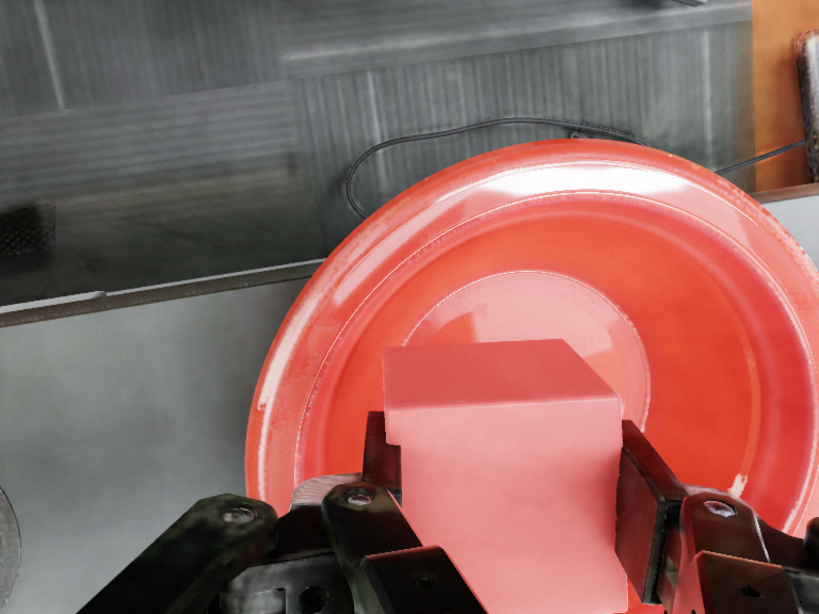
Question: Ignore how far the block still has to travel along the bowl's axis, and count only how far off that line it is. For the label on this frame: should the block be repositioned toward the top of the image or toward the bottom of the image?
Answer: Bottom
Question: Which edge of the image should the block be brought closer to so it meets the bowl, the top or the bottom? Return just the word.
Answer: bottom
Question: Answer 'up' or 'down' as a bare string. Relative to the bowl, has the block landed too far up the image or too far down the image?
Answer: up
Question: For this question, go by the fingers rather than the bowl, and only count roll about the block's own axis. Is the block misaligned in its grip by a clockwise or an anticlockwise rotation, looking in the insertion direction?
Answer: Anticlockwise
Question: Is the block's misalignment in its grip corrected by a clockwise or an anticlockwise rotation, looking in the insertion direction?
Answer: Clockwise
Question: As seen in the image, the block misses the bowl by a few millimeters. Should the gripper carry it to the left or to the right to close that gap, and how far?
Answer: To the right, 28.2 mm
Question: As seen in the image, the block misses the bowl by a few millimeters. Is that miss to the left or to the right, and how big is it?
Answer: To the left, 28.2 mm
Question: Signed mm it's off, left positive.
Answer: 28.2 mm
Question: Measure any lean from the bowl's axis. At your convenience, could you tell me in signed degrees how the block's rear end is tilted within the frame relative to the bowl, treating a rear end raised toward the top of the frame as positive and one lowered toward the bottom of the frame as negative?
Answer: +4°
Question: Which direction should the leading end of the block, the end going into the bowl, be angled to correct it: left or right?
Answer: left
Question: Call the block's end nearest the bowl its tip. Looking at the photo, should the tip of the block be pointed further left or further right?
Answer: It should be pointed further left.
